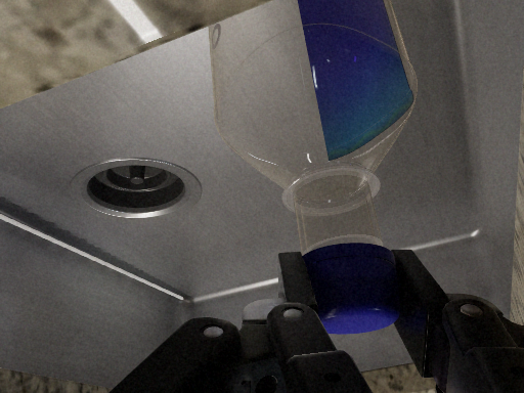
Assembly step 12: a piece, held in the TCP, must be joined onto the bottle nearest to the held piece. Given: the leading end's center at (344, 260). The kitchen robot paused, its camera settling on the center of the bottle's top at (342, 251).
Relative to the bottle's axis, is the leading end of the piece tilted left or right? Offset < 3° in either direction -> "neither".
right
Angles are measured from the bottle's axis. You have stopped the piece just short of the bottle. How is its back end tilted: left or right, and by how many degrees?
Left, 4.3°
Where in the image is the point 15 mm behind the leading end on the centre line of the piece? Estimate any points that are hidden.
(350, 308)
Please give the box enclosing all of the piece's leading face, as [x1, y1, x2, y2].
[296, 242, 393, 276]
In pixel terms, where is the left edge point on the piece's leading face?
(297, 265)
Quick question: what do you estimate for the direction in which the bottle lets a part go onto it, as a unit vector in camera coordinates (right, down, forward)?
[-0.10, -0.87, 0.48]
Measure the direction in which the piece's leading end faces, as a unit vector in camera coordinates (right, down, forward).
[-0.03, -0.89, 0.46]
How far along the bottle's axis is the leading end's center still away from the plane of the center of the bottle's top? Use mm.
2 mm
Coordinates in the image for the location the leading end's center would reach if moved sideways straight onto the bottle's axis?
(343, 259)
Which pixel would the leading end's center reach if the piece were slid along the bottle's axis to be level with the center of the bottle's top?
(343, 253)
